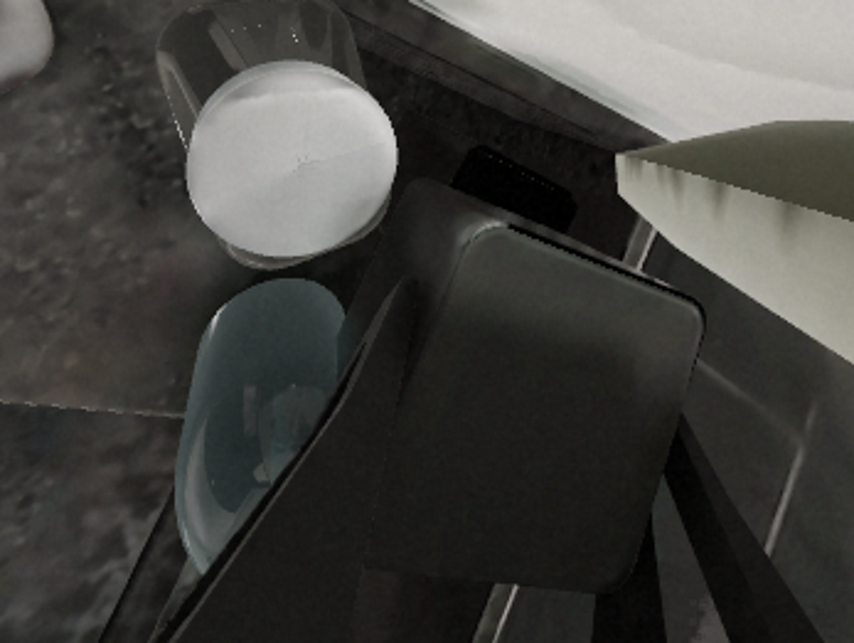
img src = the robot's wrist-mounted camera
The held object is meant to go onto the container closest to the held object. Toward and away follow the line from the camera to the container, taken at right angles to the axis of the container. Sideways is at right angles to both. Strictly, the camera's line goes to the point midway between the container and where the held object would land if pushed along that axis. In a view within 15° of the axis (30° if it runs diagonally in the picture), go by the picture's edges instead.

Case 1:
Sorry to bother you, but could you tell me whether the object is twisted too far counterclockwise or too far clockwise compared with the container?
Counterclockwise
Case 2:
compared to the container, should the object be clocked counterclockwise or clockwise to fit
clockwise
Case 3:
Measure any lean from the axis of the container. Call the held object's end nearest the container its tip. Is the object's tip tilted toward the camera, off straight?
No.
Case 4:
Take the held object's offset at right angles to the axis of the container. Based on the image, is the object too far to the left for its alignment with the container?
Yes
